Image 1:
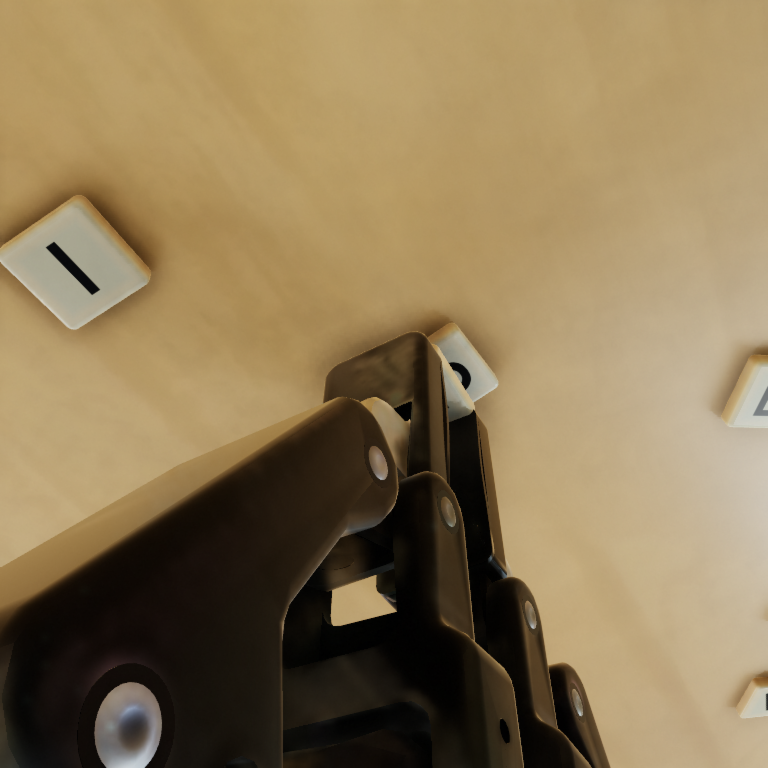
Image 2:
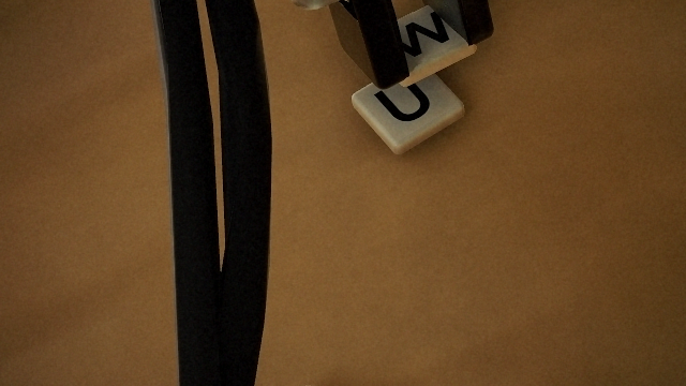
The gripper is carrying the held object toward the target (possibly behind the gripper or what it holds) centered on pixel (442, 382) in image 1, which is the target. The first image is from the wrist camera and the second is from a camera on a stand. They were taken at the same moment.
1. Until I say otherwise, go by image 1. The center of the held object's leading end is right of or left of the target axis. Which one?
left
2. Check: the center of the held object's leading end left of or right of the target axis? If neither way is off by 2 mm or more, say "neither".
left
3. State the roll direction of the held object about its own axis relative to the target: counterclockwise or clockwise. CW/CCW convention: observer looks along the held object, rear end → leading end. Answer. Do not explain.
clockwise
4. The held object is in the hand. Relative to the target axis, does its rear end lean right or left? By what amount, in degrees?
14° left
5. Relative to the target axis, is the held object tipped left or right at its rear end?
left
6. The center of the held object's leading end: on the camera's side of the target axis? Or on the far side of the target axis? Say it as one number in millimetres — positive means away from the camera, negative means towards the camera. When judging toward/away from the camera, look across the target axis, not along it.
-6.2
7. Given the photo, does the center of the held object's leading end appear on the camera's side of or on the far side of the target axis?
camera's side
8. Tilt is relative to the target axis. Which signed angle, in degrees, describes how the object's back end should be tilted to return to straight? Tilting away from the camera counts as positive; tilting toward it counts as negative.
-4°
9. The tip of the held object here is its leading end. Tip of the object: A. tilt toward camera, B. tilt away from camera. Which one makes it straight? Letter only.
B
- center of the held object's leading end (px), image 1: (413, 389)
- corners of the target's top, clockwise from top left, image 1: (381, 378), (457, 327), (502, 386), (429, 433)
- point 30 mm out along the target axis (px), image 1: (479, 476)
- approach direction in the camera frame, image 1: [-0.15, -0.56, 0.82]
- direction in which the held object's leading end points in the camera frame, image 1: [0.06, -0.67, 0.74]
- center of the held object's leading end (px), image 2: (422, 50)
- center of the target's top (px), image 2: (407, 99)
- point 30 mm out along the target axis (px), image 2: (393, 10)
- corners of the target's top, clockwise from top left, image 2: (348, 93), (418, 52), (466, 104), (395, 148)
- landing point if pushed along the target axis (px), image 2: (425, 71)
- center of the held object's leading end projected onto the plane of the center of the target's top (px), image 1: (407, 369)
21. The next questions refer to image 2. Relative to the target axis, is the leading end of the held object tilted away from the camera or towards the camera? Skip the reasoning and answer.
towards
